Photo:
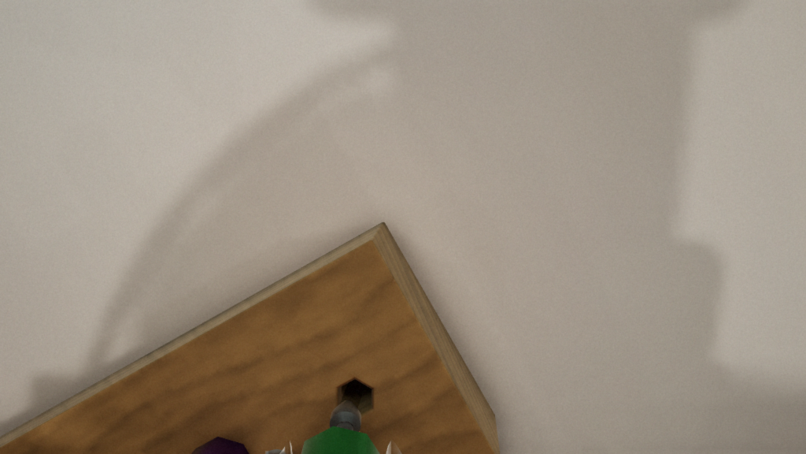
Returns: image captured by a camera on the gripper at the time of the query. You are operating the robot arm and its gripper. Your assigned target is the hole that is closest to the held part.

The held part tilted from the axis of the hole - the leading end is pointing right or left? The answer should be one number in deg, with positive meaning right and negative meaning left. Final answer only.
-7

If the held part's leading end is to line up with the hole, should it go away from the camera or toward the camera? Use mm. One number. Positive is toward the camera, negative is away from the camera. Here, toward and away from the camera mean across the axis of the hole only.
-2.8

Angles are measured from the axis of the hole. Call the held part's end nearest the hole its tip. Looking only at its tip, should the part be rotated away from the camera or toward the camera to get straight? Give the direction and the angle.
Away from the camera, 8°

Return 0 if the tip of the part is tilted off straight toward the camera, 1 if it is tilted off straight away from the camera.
0
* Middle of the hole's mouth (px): (354, 398)
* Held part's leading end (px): (347, 404)
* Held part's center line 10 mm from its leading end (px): (343, 439)
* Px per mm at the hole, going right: 6.0
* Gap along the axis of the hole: 11.0 mm
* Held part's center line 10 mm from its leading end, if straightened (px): (338, 428)
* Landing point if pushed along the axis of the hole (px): (356, 381)
